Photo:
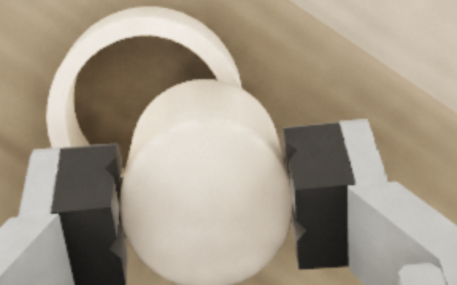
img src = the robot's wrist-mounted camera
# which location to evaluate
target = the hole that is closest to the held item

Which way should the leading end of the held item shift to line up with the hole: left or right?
left

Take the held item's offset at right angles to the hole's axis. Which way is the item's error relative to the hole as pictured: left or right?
Right

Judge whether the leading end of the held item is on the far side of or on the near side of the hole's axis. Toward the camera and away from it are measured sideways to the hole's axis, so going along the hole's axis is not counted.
far side

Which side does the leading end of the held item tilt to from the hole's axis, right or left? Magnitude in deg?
0°

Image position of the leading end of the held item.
(205,150)

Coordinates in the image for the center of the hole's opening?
(145,116)

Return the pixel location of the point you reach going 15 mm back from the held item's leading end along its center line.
(205,176)

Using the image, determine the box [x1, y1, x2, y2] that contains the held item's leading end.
[132, 78, 278, 220]

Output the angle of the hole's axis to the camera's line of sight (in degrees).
16

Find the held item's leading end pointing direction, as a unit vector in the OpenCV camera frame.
[-0.01, -0.08, 1.00]

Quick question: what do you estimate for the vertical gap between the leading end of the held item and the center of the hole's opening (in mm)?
3.0

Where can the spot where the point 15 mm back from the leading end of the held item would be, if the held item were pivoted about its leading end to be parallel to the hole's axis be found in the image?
(206,176)

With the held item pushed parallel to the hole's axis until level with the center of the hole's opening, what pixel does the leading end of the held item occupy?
(205,145)
